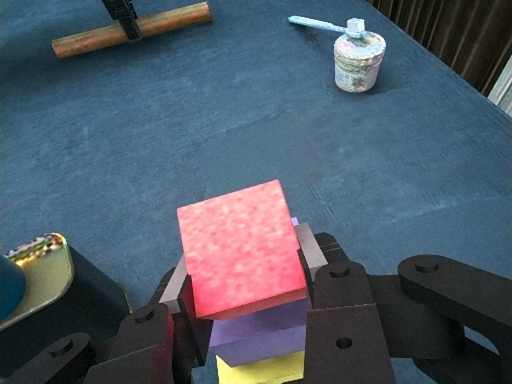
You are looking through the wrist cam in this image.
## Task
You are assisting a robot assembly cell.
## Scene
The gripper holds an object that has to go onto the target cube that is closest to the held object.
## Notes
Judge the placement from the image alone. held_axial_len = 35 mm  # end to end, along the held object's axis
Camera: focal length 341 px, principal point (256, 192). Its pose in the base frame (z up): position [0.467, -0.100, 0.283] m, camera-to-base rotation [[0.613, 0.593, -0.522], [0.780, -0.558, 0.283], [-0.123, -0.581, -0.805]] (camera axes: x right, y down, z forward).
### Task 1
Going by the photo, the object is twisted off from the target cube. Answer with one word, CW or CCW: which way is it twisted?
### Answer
CCW

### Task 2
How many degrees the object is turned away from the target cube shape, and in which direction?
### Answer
2° counterclockwise

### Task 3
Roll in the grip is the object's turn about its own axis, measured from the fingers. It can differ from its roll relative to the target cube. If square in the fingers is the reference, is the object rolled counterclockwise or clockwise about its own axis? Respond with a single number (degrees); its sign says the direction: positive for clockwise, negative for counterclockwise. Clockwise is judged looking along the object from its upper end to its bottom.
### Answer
-3
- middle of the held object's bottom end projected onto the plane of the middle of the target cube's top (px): (259, 279)
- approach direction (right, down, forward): [0.12, 0.58, 0.80]
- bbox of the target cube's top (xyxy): [196, 215, 329, 348]

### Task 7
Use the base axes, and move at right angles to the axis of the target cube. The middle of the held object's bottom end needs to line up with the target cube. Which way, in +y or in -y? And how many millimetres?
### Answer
0.2 mm +y

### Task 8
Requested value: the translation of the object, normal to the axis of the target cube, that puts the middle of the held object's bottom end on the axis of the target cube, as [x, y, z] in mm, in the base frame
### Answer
[-2.3, 0.2, 0.0]
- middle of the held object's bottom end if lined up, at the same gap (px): (251, 259)

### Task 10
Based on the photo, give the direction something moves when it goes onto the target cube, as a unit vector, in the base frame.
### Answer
[0.00, 0.00, -1.00]
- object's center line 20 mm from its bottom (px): (246, 254)
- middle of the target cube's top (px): (256, 275)
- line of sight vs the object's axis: 13°
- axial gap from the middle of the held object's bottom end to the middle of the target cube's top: 16.4 mm
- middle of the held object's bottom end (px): (254, 264)

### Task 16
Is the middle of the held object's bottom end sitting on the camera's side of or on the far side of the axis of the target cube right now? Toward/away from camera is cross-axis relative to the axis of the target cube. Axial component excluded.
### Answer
camera's side

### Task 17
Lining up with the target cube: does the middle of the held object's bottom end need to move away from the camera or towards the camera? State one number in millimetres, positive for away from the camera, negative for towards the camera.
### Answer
2.2

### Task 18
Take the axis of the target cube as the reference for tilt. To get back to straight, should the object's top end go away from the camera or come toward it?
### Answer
Away

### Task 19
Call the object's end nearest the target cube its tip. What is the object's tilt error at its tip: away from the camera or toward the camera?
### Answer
The tip is off by 13° away from the camera.

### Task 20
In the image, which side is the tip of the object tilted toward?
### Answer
Right

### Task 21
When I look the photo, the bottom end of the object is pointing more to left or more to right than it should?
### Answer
right
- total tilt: 14°
